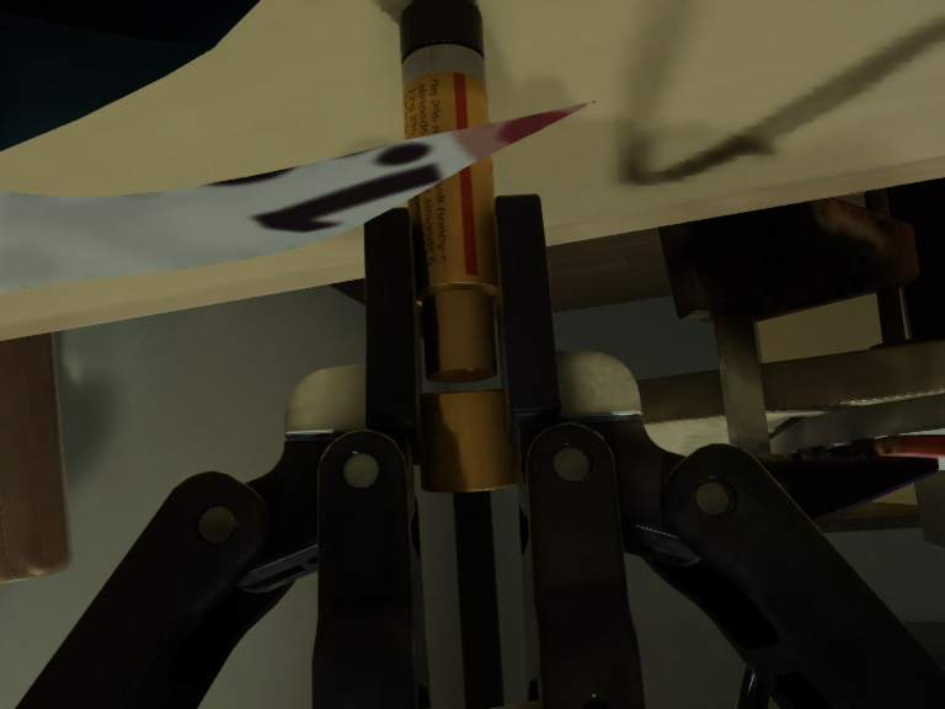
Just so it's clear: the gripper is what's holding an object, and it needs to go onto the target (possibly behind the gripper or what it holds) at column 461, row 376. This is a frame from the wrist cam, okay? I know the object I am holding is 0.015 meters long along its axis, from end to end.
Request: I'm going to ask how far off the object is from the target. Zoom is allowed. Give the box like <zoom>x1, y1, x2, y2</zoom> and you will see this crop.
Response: <zoom>360, 330, 550, 520</zoom>
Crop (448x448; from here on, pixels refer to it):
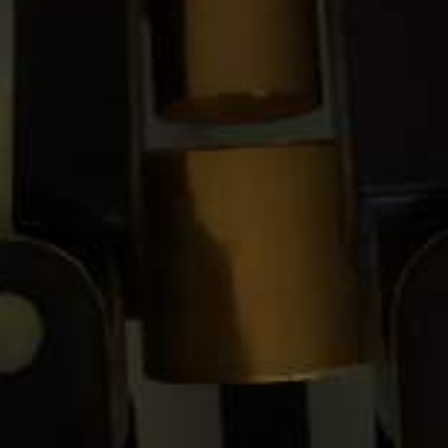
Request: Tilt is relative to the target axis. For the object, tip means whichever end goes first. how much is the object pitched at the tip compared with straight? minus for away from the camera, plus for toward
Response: +9°
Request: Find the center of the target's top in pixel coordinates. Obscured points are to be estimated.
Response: [239, 109]
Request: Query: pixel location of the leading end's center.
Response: [243, 145]
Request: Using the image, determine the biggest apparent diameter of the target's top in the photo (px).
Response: 169 px
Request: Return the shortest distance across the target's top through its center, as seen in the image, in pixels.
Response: 32 px
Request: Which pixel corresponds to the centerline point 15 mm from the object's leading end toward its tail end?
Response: [256, 367]
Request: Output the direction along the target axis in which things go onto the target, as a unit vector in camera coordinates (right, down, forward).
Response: [-0.06, -0.97, 0.22]
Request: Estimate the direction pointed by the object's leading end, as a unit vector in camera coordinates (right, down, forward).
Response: [-0.06, -1.00, 0.06]
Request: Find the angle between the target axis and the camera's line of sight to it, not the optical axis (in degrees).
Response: 79°
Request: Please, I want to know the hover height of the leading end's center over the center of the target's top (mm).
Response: 2.5 mm
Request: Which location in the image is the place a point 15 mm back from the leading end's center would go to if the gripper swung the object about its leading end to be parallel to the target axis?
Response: [256, 368]
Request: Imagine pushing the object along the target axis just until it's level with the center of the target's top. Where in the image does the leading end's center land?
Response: [241, 108]
